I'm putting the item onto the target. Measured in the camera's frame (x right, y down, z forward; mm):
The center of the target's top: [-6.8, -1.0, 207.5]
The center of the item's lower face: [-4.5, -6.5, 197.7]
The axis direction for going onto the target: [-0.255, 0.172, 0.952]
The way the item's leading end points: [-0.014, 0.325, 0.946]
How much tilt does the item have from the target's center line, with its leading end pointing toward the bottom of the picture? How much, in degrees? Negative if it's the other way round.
9
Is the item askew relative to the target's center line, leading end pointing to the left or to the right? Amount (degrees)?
right, 14°
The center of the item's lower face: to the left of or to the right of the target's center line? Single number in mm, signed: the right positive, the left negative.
-0.5
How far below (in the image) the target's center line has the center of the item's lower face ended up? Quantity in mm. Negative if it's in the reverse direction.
-3.6
